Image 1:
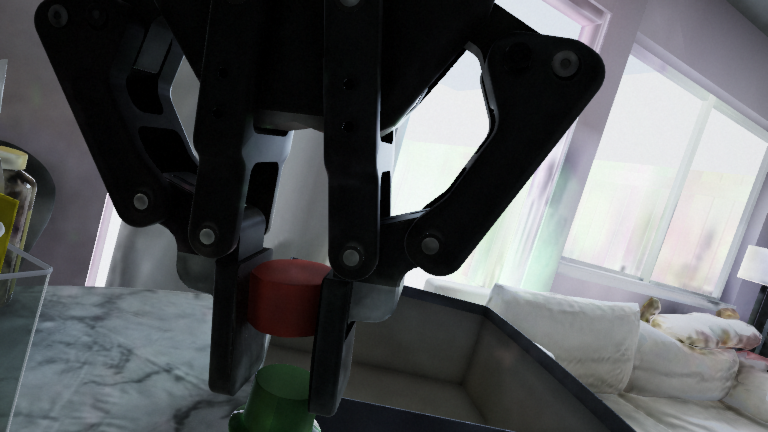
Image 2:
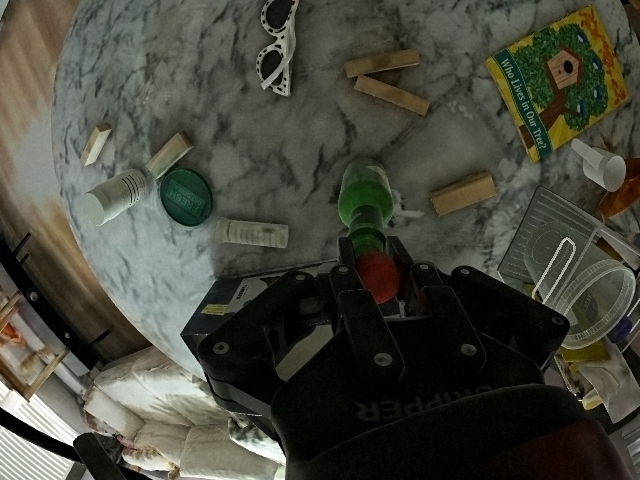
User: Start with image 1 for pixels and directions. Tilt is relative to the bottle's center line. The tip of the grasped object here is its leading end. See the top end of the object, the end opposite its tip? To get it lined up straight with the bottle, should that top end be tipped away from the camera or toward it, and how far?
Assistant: Away from the camera, 4 degrees.
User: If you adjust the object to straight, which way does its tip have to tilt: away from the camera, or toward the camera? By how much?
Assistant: Toward the camera, 4 degrees
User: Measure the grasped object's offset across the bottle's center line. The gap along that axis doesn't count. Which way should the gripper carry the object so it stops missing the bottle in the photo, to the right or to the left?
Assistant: It should carry it to the right.
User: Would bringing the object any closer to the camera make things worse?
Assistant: Yes
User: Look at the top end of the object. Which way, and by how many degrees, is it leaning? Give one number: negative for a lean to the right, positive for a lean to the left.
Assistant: +11°
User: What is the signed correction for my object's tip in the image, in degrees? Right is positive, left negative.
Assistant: -11°
